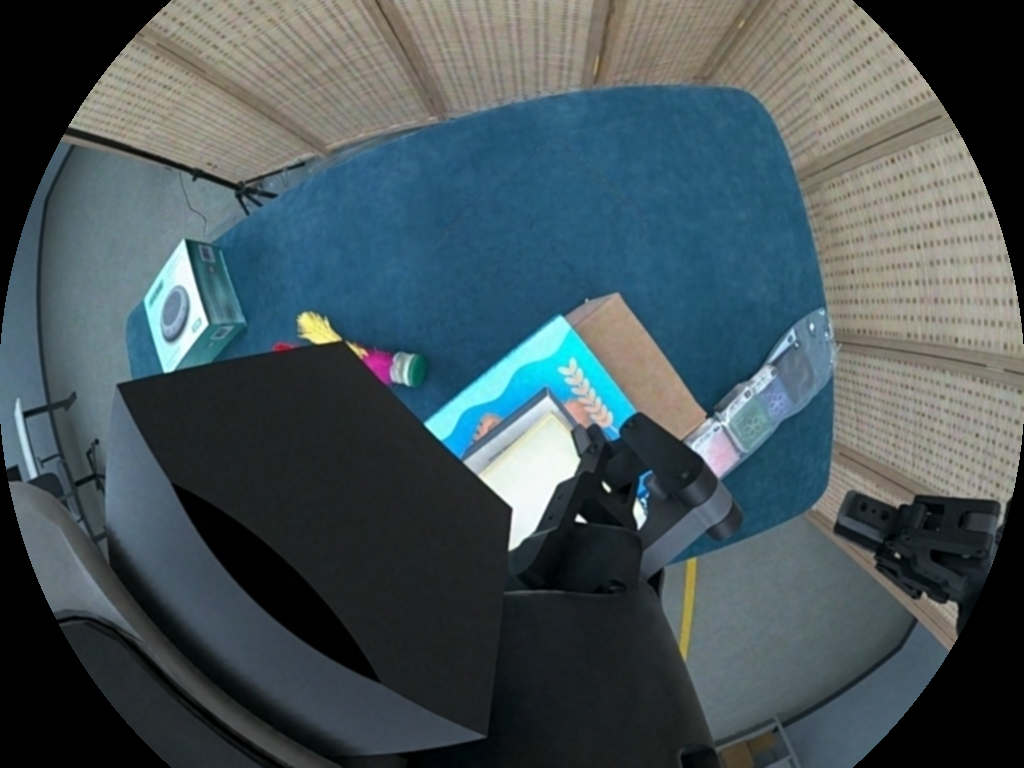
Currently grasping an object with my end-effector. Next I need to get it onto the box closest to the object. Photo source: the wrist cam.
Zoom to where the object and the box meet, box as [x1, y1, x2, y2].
[410, 310, 780, 680]
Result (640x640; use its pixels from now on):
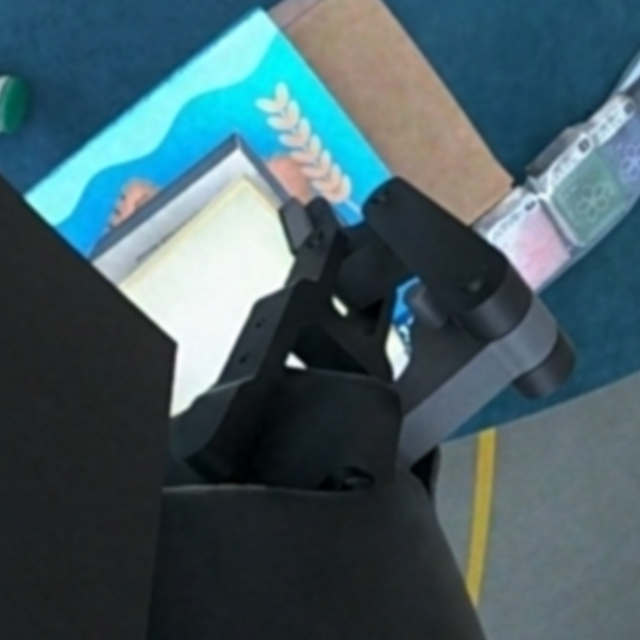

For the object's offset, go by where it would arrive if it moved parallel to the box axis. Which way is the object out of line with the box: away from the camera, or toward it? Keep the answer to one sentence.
It is out of line toward the camera.

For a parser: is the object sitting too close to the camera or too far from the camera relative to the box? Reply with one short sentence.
It is too close to the camera.

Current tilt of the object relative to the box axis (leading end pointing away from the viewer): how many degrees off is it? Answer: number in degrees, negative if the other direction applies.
0

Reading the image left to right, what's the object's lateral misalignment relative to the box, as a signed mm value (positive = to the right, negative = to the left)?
-5.9 mm

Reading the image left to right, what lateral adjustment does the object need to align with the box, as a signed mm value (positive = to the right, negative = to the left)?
+5.9 mm

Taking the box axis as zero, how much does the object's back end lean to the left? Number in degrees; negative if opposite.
-1

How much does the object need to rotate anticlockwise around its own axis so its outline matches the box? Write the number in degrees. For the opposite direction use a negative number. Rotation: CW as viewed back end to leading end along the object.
-5

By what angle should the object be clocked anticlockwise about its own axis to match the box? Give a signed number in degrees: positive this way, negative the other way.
-5
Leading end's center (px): (242, 321)
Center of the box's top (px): (261, 332)
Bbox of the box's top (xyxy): [77, 145, 426, 473]
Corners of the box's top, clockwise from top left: (77, 272), (239, 145), (426, 376), (275, 473)
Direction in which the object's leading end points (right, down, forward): [0.05, -0.18, 0.98]
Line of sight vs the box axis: 29°
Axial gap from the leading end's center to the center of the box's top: 2.1 mm
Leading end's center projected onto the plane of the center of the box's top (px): (242, 318)
